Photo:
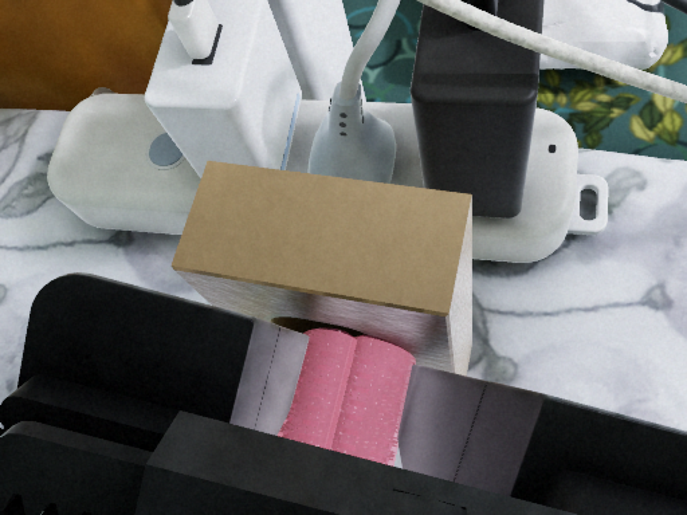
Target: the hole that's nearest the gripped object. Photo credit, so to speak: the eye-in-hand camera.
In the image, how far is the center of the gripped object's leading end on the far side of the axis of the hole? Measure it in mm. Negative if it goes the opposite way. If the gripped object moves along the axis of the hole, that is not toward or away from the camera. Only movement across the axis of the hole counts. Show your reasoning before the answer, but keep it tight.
Leading end at (360, 345), hole at (328, 337)
Gap along the axis ≈ 0.5 mm
Pushed straight in, it lands at (360, 343)
Its miss has a component of 2.0 px nearer to the camera
Scale that way ≈ 0.97 px/mm
Offset = 2.0 / 0.97 = 2.1 mm
Answer: -2.1
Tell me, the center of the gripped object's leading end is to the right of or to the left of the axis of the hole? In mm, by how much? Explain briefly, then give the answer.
Leading end at (360, 345), hole at (328, 337)
Gap along the axis ≈ 0.5 mm
Pushed straight in, it lands at (360, 343)
Its miss has a component of 33.0 px to the right
Scale that way ≈ 4.15 px/mm
Offset = 33.0 / 4.15 = 8.0 mm
Answer: 8.0 mm right
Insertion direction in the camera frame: [0.23, -0.91, 0.34]
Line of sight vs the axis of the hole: 77 deg
